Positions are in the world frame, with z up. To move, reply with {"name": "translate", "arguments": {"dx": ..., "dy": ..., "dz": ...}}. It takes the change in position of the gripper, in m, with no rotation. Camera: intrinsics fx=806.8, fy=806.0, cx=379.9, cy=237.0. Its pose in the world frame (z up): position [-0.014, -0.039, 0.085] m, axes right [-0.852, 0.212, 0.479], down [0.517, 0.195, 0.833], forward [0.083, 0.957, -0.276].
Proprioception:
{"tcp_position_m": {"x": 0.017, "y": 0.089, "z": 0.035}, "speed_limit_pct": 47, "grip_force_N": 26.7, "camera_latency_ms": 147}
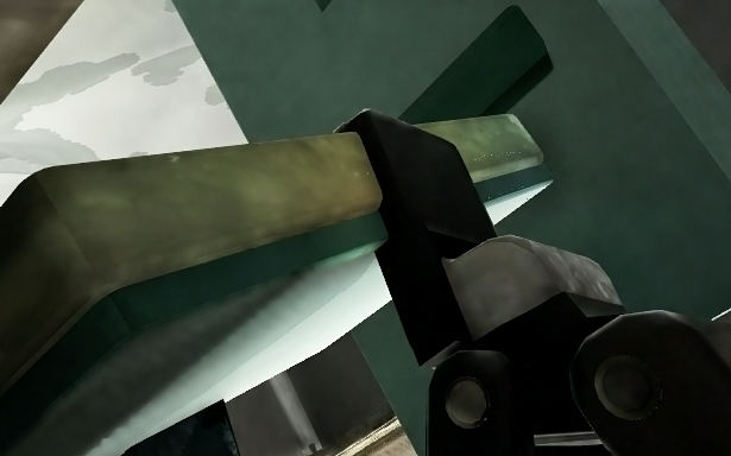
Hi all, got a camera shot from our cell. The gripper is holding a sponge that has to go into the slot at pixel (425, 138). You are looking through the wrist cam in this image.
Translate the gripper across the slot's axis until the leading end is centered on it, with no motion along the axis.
{"name": "translate", "arguments": {"dx": -0.006, "dy": -0.004, "dz": -0.024}}
